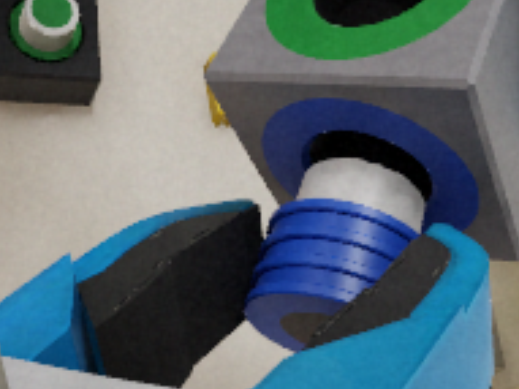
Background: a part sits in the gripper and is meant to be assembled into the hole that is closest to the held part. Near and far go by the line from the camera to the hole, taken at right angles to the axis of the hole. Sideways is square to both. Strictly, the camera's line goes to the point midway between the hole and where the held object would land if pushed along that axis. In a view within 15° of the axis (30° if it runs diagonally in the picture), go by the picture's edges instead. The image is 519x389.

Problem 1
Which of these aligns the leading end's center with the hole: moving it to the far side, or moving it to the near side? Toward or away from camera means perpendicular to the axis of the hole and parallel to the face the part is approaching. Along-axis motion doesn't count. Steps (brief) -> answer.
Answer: Leading end at [364, 193], hole at [367, 177]
Gap along the axis ≈ 2.1 mm
Pushed straight in, it lands at [366, 186]
Its miss has a component of 8.3 px to the far side
Scale that way ≈ 2.13 px/mm
Offset = 8.3 / 2.13 = 3.9 mm
Answer: near side
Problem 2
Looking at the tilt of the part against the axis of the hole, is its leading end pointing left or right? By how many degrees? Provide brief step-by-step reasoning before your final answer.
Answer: Leading end at [364, 193]
30 mm back along its center line: [337, 299]
If it were straight, that would be at [328, 295]
The difference has a component of 10.6 px right
At about 4.23 px/mm, that's 10.6 / 4.23 = 2.5 mm
Its rear end leans asin(2.5 / 30) = 5° that way, so its leading end points left
Answer: 5° left
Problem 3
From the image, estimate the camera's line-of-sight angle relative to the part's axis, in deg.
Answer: 60
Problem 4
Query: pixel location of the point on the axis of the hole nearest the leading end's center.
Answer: [365, 184]
